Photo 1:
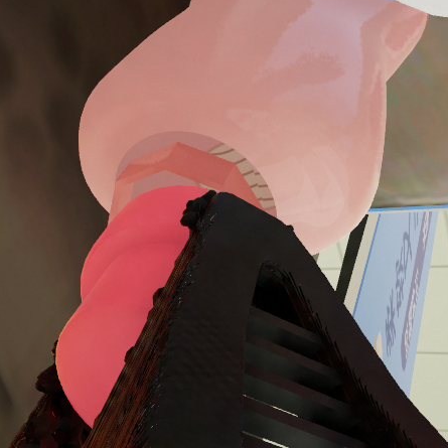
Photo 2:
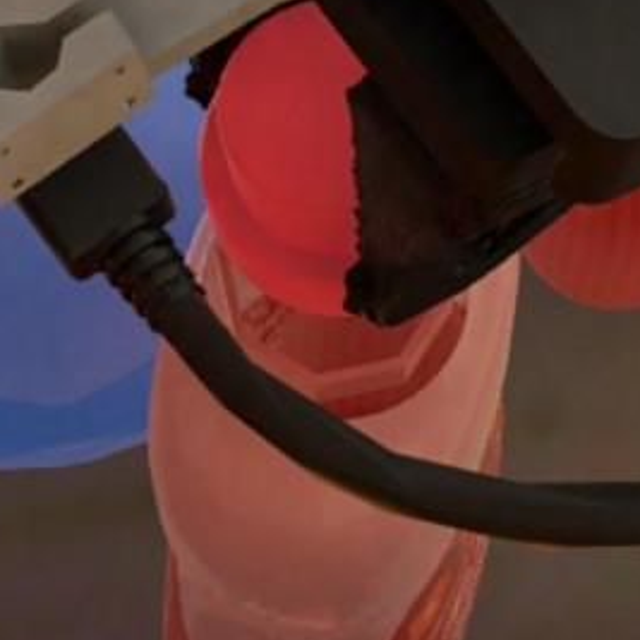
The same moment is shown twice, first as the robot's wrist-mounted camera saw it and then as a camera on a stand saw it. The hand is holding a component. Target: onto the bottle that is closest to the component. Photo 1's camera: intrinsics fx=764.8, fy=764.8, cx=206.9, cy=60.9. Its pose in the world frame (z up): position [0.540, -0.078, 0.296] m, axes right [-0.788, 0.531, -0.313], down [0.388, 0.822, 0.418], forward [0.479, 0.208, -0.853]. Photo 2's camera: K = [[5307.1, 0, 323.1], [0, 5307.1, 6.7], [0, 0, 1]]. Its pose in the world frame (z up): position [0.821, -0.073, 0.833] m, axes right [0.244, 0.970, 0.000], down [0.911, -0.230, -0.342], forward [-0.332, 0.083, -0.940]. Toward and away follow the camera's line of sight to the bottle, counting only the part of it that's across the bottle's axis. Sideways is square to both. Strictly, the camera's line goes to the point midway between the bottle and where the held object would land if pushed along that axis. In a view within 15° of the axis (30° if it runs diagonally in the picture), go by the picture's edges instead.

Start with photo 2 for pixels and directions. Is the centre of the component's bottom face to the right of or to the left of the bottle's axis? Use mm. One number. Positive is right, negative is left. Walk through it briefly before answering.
Leading end at (348, 179), bottle at (334, 271)
Gap along the axis ≈ 12.3 mm
Pushed straight on, it lands at (348, 209)
Its miss has a component of 13.1 px right
Scale that way ≈ 7.84 px/mm
Offset = 13.1 / 7.84 = 1.7 mm
Final answer: +1.7

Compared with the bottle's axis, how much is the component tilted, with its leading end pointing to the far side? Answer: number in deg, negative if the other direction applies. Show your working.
If it were straight, the component would be seen about 18° from end-on
It's seen about 21° from end-on
Its rear end leans 21 - 18 = 3° to the far side, so its leading end points to the near side
Final answer: -3

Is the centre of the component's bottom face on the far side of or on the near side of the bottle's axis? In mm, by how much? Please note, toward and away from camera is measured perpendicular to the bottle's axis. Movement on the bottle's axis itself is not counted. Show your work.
Photo 2: leading end at (348, 179), bottle at (334, 271)
Photo 1: leading end at (198, 278), bottle at (178, 231)
Let g be the gap along the axis, d the offset away from photo 2's camera, and s the offset to the right in photo 2
s ≈ 1.7 mm
In photo 2 it looks 11.5 mm out along the axis: 0.29 g + 0.96 d = 11.5
In photo 1 it looks 5.1 mm out along the axis: 0.68 g - 0.5 d + 0.53 s = 5.1
Solving: g = 12.3 mm, d = 8.3 mm
Final answer: 8.3 mm to the far side

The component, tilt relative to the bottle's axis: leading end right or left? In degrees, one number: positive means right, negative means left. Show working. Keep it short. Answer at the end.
Leading end at (348, 179)
20 mm back along its center line: (334, 122)
If it were straight, that would be at (349, 128)
The difference has a component of 14.8 px left
At about 8.19 px/mm, that's 14.8 / 8.19 = 1.8 mm
Its rear end leans asin(1.8 / 20) = 5° that way, so its leading end points right
Final answer: +5
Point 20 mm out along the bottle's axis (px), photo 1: (137, 303)
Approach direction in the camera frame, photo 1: [0.31, -0.42, 0.85]
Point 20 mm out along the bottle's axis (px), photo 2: (335, 224)
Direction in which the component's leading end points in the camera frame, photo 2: [0.09, 0.38, 0.92]
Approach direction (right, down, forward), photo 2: [0.00, 0.34, 0.94]
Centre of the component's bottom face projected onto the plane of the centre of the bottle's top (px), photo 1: (219, 235)
